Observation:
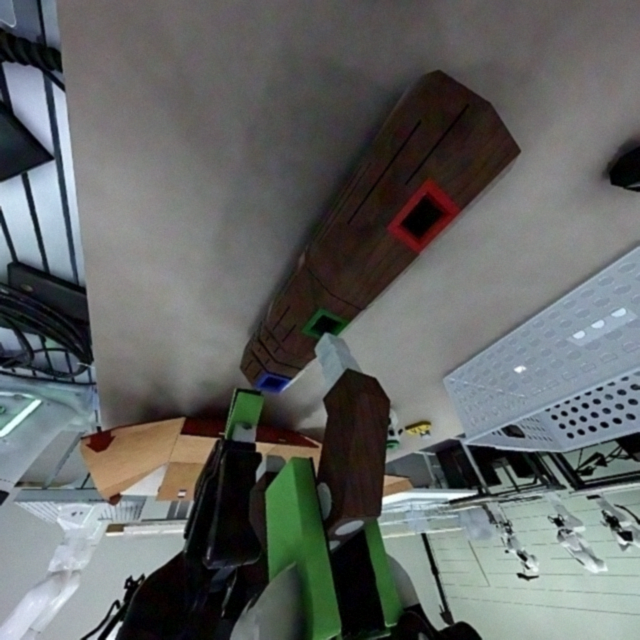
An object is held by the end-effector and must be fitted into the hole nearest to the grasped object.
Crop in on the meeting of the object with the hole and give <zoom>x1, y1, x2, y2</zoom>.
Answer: <zoom>250, 260, 400, 410</zoom>
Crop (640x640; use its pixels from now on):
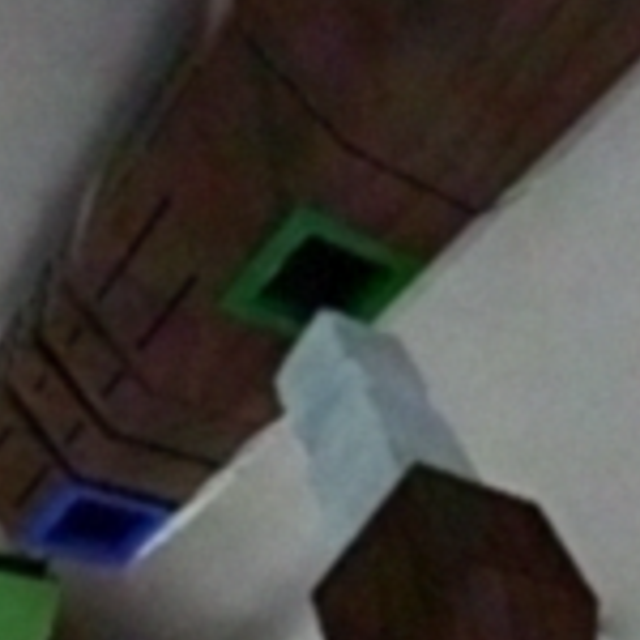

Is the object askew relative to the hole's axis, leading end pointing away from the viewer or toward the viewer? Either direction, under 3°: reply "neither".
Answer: Away

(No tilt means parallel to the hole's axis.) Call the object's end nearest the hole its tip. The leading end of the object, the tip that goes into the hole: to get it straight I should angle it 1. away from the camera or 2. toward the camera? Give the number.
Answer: 2

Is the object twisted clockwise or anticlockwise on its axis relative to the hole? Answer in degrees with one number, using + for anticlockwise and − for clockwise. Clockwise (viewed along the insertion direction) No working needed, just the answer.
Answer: -2

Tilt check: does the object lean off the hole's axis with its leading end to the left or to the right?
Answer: Left
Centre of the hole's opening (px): (321, 286)
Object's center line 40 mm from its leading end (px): (446, 597)
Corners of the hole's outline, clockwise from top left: (307, 234), (394, 272), (334, 333), (250, 300)
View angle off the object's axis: 39°
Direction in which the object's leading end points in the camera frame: [-0.24, -0.50, 0.84]
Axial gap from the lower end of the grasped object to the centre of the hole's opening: 10.4 mm
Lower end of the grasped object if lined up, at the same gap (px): (329, 345)
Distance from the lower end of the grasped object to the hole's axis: 0.2 mm
